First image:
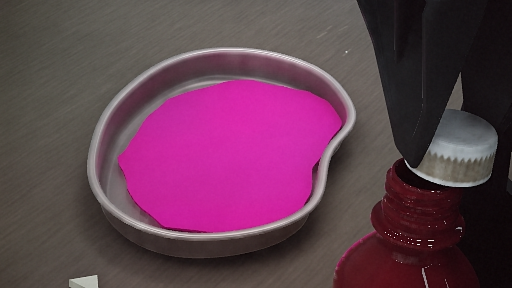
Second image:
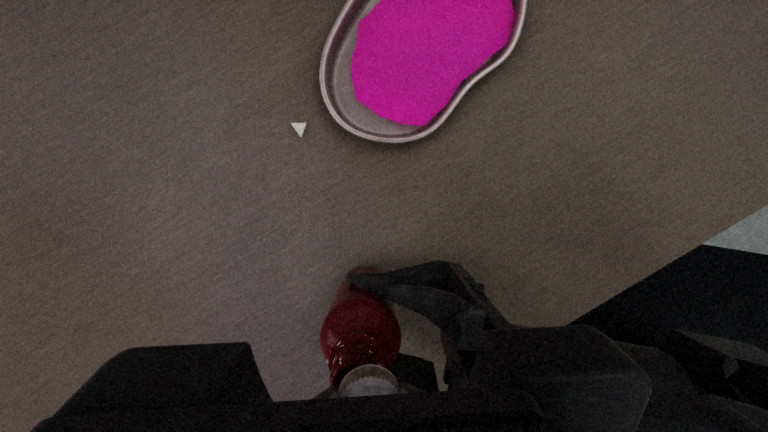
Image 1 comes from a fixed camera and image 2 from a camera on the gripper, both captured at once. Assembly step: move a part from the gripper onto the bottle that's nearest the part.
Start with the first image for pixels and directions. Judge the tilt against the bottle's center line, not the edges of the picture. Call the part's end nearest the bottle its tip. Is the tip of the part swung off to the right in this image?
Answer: No.
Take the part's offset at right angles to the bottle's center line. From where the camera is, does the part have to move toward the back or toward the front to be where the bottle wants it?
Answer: front
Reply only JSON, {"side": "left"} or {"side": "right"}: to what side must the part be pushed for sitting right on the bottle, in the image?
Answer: {"side": "left"}
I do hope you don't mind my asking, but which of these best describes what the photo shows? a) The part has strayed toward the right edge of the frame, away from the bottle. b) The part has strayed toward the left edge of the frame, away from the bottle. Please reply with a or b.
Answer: a
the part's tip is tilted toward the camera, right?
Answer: yes
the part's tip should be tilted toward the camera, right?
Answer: no
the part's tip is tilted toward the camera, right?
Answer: yes
